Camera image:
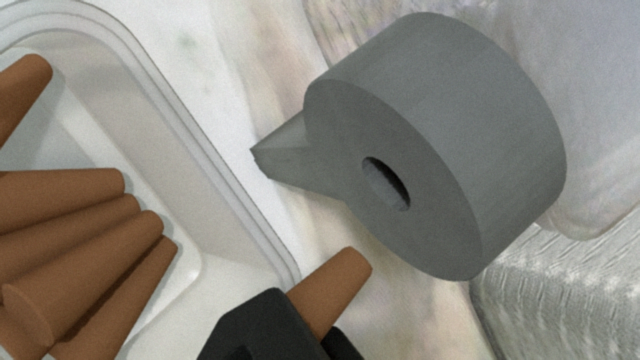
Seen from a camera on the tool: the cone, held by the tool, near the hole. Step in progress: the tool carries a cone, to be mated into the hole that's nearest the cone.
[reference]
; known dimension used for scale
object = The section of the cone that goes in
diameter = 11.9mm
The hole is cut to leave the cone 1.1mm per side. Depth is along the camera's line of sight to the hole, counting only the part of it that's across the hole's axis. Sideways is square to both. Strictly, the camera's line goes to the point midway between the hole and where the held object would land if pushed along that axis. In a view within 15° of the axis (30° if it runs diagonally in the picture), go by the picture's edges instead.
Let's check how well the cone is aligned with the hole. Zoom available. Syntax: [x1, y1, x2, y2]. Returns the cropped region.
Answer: [260, 120, 490, 350]
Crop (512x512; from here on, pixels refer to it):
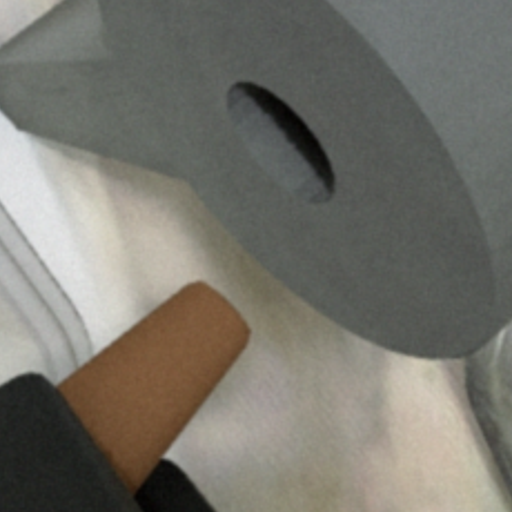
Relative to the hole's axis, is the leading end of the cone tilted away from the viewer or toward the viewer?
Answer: toward
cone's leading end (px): [227, 304]
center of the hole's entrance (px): [279, 143]
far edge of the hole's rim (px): [258, 164]
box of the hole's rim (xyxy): [227, 81, 334, 204]
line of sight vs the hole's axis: 66°
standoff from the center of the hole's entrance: 13.9 mm
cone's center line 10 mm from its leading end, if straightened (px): [147, 373]
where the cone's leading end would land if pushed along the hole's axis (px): [332, 213]
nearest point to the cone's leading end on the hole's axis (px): [173, 232]
